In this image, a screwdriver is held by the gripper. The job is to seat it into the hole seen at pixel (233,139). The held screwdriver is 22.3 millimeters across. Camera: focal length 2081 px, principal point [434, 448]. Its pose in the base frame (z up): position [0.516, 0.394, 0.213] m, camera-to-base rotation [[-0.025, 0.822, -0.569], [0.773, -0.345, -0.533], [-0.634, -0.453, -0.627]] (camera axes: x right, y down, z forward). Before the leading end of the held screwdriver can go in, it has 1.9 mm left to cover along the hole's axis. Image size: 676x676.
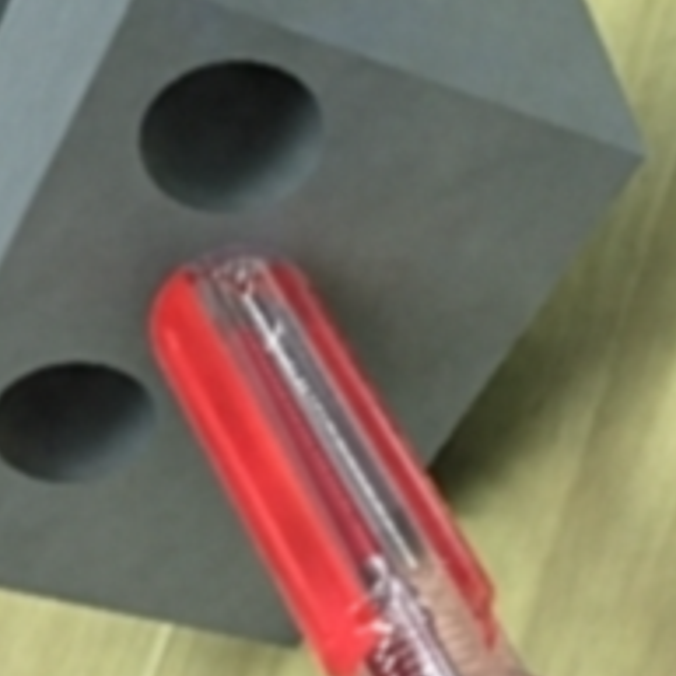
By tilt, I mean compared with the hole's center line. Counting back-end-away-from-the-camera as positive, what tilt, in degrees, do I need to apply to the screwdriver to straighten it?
-5 degrees
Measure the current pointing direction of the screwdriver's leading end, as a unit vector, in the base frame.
[-0.89, -0.41, 0.21]
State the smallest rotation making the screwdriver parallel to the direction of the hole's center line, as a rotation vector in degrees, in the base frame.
[3, -12, -9]
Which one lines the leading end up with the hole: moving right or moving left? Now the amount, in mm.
right, 5 mm
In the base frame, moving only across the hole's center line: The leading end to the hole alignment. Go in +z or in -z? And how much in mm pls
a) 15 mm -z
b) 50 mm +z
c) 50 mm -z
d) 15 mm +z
d
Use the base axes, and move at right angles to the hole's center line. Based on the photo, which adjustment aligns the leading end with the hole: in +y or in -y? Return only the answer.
+y
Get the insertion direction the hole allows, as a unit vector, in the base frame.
[-0.96, -0.26, 0.00]
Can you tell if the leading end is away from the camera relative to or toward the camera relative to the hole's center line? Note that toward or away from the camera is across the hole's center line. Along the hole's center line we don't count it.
away
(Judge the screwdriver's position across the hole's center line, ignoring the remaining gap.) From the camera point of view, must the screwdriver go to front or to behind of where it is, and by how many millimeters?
To front, 23 mm
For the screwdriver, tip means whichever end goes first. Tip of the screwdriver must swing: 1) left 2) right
2
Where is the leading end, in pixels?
[217, 292]
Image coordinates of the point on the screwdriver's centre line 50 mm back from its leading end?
[369, 560]
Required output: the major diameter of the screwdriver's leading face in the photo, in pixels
138 px
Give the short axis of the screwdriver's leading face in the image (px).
94 px
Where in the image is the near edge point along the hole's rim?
[220, 61]
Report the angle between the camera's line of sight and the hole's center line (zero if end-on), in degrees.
37 degrees
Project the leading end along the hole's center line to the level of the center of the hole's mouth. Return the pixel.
[215, 283]
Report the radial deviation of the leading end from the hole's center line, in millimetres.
24 mm
